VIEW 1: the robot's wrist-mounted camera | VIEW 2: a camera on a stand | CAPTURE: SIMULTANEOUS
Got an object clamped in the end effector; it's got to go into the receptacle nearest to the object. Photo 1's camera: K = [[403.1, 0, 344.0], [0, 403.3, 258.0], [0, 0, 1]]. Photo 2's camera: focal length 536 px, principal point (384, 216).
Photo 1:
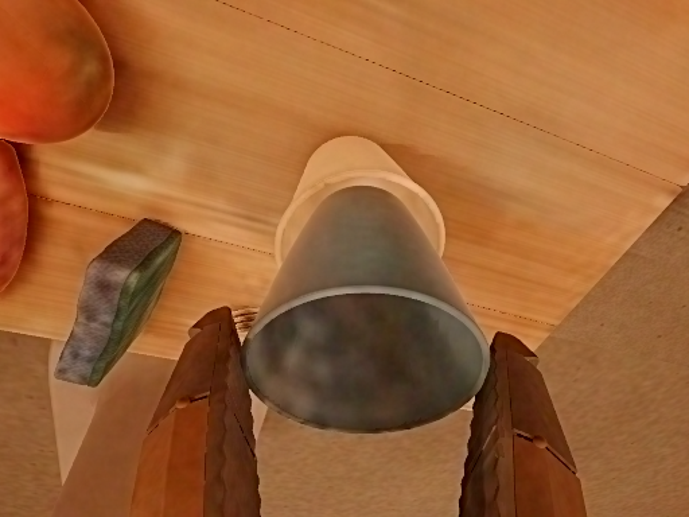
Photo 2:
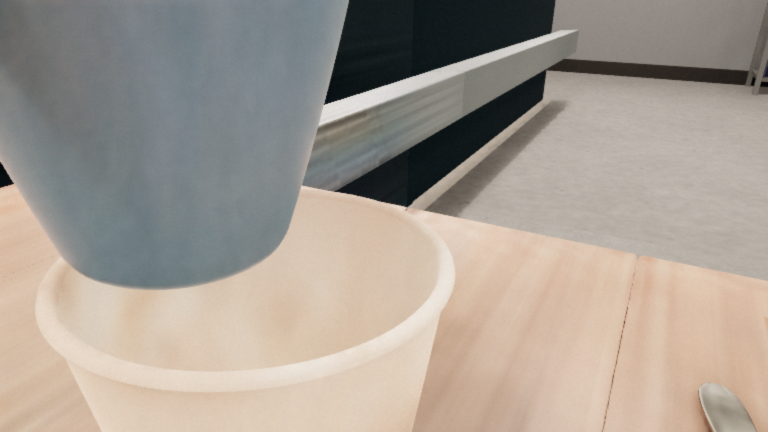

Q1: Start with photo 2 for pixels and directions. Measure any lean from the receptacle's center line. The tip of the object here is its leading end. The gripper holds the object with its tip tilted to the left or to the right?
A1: The tip is tilted to the left.

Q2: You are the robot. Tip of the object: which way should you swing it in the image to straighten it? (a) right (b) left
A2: a

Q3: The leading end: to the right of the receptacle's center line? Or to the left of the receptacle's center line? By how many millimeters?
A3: left, 16.6 mm

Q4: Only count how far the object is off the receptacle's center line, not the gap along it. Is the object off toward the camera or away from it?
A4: away

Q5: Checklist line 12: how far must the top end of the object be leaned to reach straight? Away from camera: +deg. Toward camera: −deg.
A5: 7°

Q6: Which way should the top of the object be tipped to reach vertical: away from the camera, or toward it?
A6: away
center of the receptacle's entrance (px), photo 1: (360, 252)
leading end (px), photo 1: (361, 227)
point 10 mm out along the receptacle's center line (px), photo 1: (362, 263)
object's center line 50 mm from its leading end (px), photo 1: (362, 303)
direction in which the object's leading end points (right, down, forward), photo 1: [0.02, -0.65, 0.76]
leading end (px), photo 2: (181, 231)
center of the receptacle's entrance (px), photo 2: (259, 252)
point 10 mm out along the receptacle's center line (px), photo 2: (255, 212)
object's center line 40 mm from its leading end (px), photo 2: (160, 54)
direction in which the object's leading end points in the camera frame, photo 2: [-0.08, 0.87, 0.48]
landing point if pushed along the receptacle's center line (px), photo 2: (183, 248)
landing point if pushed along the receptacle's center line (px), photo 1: (360, 222)
